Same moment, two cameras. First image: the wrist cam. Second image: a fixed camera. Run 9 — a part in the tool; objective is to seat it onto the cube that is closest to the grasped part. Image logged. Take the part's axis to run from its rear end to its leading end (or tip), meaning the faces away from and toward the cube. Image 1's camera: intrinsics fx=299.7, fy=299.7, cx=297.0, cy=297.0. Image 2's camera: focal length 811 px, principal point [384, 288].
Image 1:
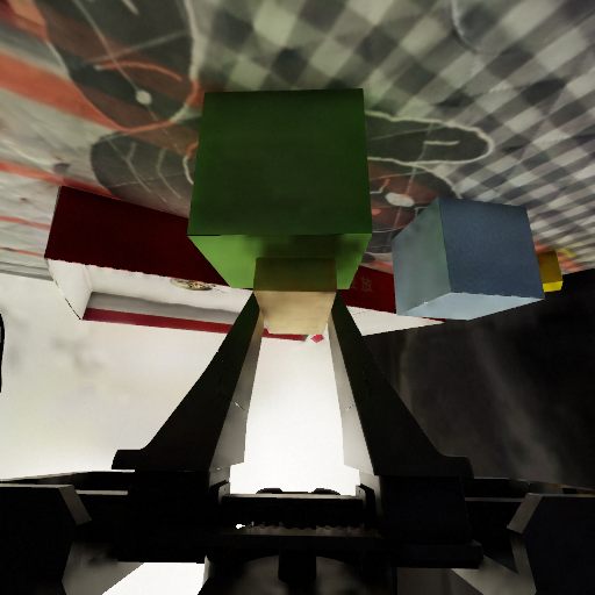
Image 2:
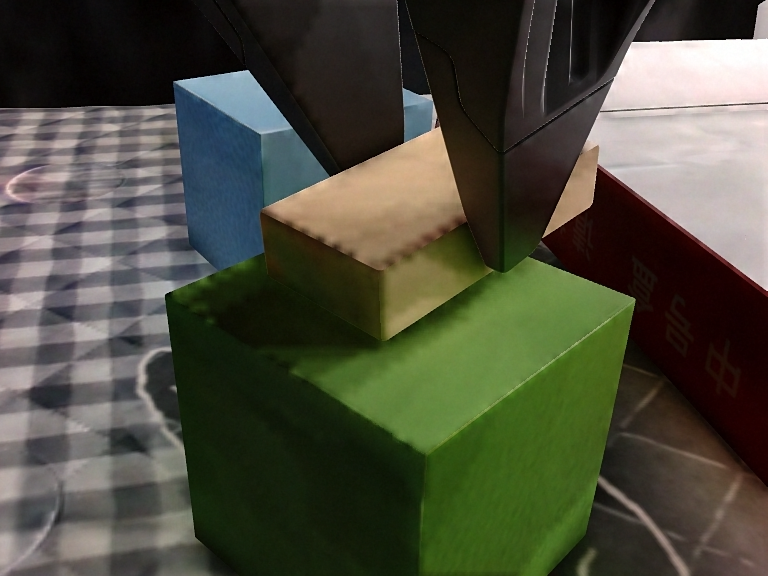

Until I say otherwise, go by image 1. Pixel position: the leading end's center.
[296, 288]
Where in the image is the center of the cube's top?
[285, 268]
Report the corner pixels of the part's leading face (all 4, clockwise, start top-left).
[254, 256], [336, 257], [323, 310], [269, 309]
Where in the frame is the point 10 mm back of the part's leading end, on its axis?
[295, 309]
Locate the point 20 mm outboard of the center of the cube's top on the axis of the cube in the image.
[284, 315]
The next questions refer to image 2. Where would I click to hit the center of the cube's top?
[403, 294]
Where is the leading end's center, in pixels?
[439, 239]
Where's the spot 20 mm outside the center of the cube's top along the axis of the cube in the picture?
[408, 191]
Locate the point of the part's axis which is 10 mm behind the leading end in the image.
[439, 192]
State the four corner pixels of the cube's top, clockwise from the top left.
[161, 292], [390, 197], [638, 296], [425, 457]
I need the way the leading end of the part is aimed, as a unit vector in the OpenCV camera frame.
[0.03, 0.83, 0.56]
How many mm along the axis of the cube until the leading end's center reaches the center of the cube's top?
4.4 mm
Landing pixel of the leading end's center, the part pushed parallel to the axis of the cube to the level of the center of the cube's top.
[437, 260]
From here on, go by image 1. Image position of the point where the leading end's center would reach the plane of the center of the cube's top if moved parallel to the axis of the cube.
[296, 279]
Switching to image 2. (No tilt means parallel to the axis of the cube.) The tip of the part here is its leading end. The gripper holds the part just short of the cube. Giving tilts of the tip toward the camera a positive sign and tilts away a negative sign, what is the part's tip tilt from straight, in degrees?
-4°
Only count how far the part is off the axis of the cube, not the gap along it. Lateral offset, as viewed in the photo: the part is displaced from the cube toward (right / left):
Right
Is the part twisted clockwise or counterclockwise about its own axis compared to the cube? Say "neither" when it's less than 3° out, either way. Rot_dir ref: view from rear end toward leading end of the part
neither
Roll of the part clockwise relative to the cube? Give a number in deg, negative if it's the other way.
2
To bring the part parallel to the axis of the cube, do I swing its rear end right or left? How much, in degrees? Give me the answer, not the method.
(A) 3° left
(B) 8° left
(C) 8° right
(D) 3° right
D
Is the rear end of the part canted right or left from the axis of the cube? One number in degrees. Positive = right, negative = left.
-3
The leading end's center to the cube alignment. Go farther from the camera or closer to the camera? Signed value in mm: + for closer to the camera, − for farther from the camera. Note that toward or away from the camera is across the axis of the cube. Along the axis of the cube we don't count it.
13.9
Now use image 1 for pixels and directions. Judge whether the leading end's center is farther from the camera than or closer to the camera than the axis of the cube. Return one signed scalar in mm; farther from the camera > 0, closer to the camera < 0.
14.3
